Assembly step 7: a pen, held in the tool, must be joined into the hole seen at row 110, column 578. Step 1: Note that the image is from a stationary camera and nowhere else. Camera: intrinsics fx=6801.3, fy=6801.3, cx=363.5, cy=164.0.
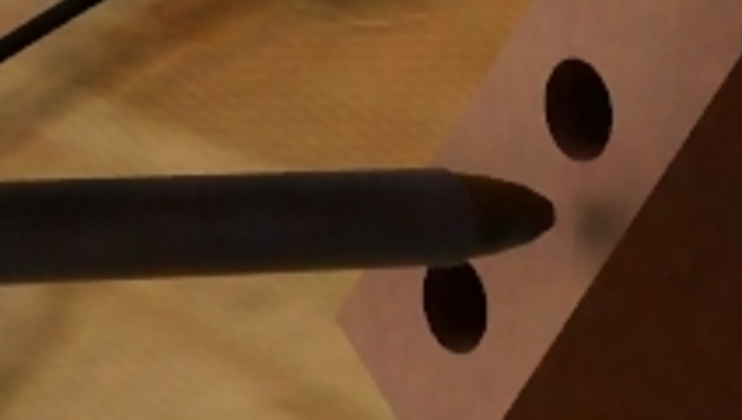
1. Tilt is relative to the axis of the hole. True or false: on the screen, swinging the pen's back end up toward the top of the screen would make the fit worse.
True
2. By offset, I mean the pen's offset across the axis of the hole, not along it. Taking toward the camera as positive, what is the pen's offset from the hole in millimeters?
-2.6 mm
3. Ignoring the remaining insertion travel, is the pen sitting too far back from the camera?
Yes.
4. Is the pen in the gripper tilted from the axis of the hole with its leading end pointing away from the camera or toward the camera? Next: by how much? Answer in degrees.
Toward, 3.1°
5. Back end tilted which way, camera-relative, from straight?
Away from the camera.
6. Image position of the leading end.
(548, 213)
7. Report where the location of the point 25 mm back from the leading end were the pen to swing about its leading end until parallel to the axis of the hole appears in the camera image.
(351, 233)
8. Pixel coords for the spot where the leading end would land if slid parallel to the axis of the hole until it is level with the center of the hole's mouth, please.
(570, 211)
